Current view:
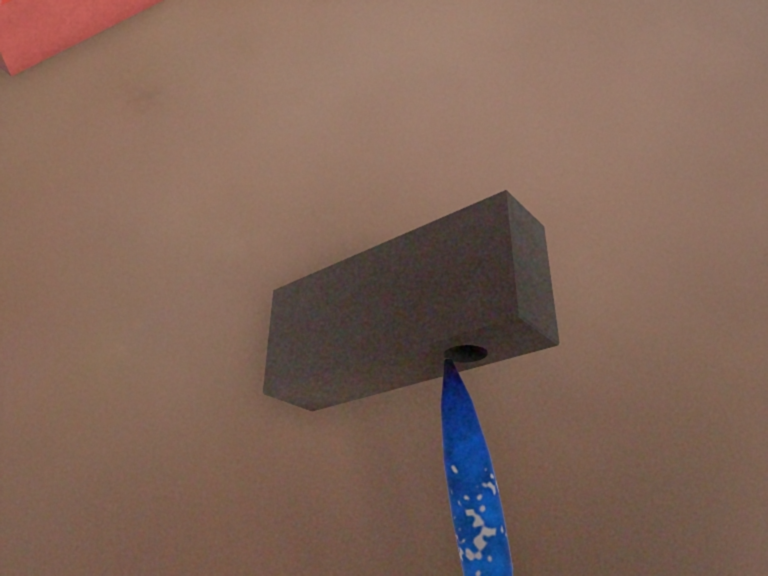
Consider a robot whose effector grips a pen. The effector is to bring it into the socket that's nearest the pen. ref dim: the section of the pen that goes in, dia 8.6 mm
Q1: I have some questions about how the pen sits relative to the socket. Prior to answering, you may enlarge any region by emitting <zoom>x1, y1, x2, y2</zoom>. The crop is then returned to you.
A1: <zoom>380, 300, 580, 500</zoom>
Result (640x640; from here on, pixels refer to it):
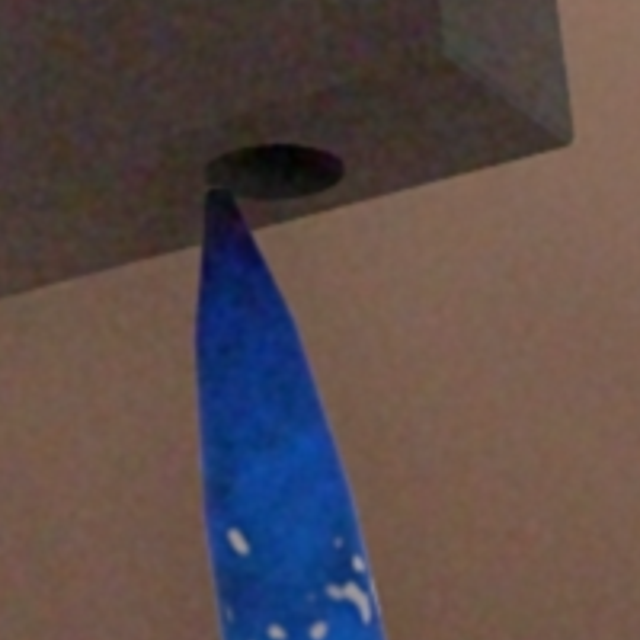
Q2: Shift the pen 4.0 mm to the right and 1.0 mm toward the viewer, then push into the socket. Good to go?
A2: No. Tilt the pen's back end 8° to the left and 16° toward the viewer, pivoting on its leading end. Then make that move, and guide it straight in.
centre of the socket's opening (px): (273, 173)
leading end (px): (217, 187)
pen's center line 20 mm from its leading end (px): (270, 471)
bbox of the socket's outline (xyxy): [202, 144, 345, 200]
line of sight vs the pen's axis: 83°
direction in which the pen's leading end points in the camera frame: [-0.16, -0.96, 0.24]
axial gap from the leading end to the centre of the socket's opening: 0.5 mm
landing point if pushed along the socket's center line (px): (217, 180)
